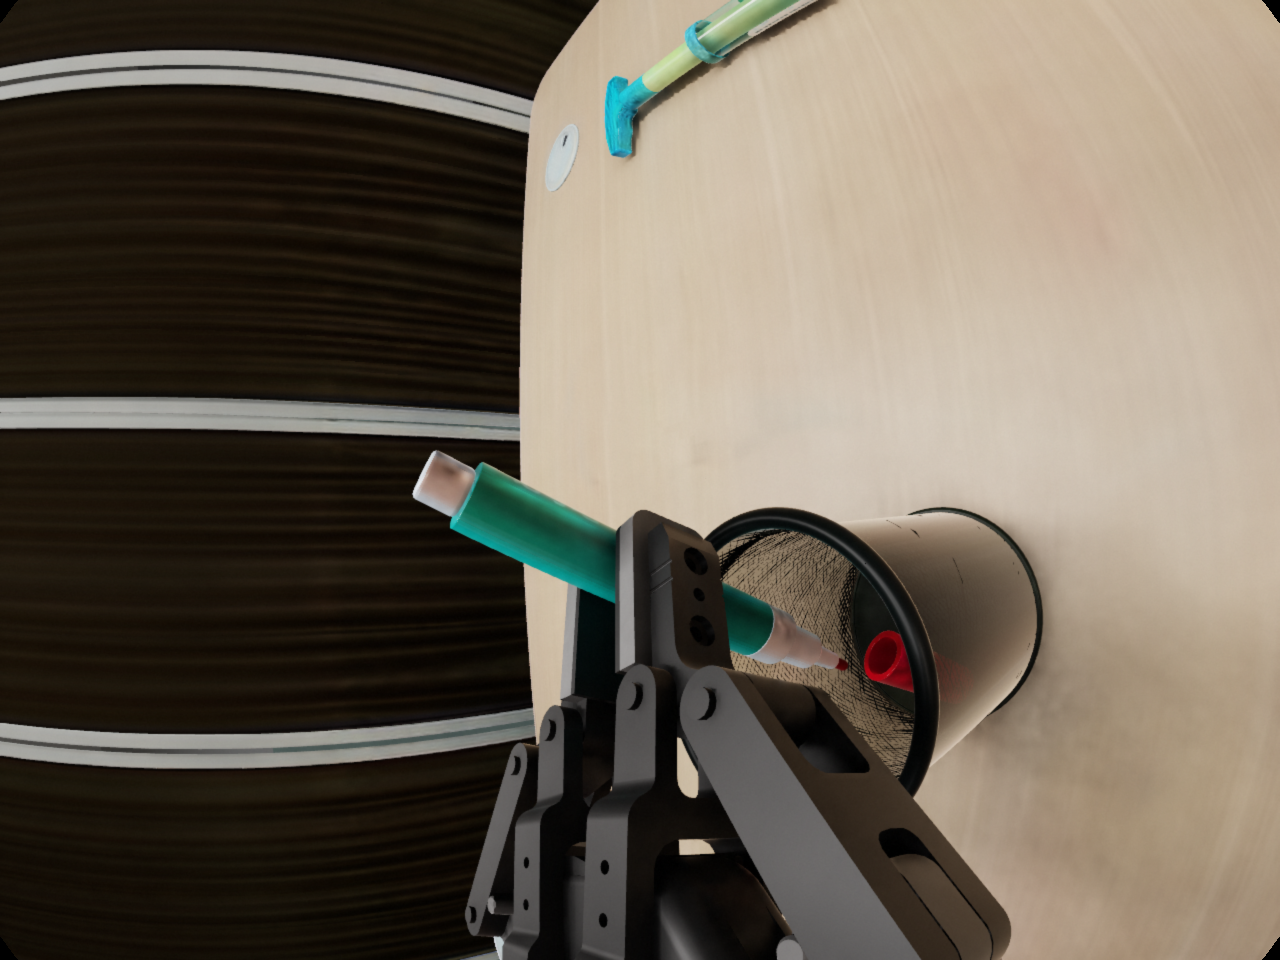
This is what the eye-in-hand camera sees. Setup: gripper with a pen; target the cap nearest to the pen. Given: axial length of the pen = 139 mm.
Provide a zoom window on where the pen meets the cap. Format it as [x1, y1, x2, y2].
[740, 570, 920, 750]
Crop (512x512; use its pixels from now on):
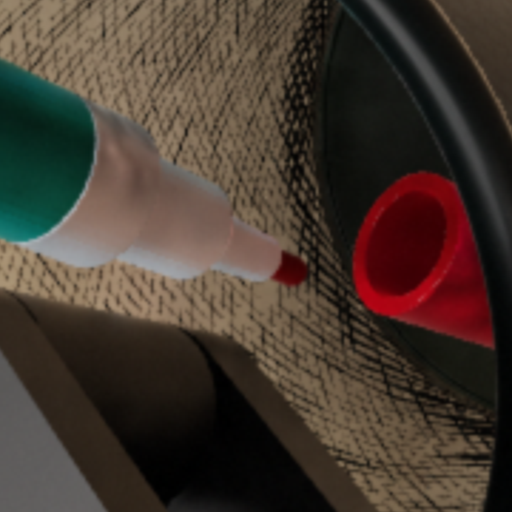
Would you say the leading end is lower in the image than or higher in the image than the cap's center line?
Lower
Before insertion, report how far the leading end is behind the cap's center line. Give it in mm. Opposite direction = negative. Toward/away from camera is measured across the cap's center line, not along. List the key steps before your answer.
Leading end at [300, 274], cap at [404, 242]
Gap along the axis ≈ 4.4 mm
Pushed straight in, it lands at [327, 284]
Its miss has a component of 54.9 px away from the viewer
Scale that way ≈ 5.6 px/mm
Offset = 54.9 / 5.6 = 9.8 mm
So: 9.8
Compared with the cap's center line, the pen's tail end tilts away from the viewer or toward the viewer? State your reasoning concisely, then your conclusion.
If it were straight, the pen would be seen about 51° from end-on
It's seen about 40° from end-on
Its tail end leans 51 - 40 = 11° toward the viewer, so its leading end points away from the viewer
So: Toward
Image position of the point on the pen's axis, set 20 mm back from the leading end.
[192, 230]
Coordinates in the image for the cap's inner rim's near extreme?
[439, 254]
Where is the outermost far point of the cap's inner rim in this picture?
[370, 230]
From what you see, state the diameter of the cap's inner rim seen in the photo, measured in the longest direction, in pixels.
112
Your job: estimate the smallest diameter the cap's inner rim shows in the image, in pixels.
72
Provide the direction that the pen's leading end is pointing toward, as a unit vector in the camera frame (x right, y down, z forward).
[0.81, 0.45, 0.38]
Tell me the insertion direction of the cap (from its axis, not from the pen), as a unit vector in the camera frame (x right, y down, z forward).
[0.88, 0.43, 0.20]
